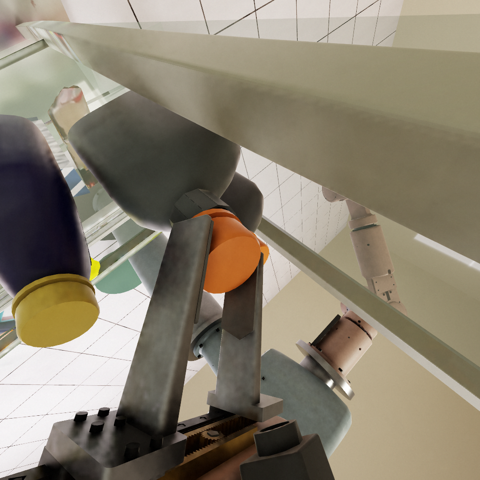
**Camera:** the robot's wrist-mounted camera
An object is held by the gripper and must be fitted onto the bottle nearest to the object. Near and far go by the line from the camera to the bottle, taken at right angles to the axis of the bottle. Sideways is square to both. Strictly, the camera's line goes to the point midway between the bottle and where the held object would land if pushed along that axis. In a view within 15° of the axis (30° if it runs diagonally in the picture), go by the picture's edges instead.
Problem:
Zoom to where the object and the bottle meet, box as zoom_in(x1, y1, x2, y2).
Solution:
zoom_in(140, 170, 250, 280)
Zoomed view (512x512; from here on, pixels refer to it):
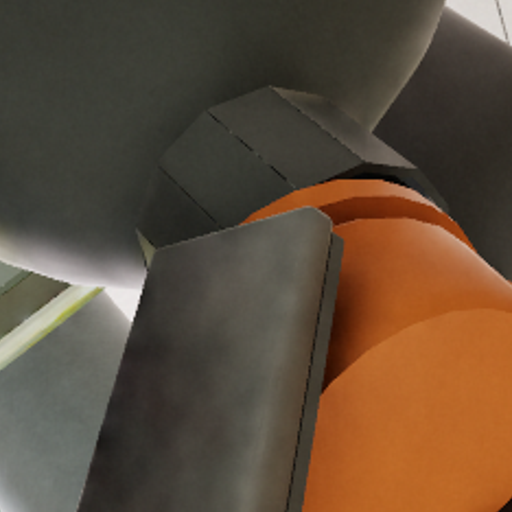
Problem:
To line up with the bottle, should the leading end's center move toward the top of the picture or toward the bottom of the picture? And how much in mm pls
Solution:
Up, 5.9 mm
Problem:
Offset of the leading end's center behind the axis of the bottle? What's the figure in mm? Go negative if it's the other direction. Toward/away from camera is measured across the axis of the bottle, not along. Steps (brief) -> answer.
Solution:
Leading end at (326, 328), bottle at (344, 287)
Gap along the axis ≈ 5.2 mm
Pushed straight on, it lands at (306, 308)
Its miss has a component of 12.4 px toward the viewer
Scale that way ≈ 4.56 px/mm
Offset = 12.4 / 4.56 = 2.7 mm
So: -2.7
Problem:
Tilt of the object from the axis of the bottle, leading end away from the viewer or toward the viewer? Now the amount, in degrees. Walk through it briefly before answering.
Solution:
If it were straight, the object would be seen about 51° from end-on
It's seen about 43° from end-on
Its back end leans 51 - 43 = 8° toward the viewer, so its leading end points away from the viewer
So: Away, 8°
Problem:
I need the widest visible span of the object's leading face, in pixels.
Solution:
332 px
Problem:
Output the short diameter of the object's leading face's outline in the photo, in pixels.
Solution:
243 px
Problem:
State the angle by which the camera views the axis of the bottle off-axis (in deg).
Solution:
50°
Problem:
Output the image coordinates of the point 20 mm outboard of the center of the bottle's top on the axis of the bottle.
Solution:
(428, 364)
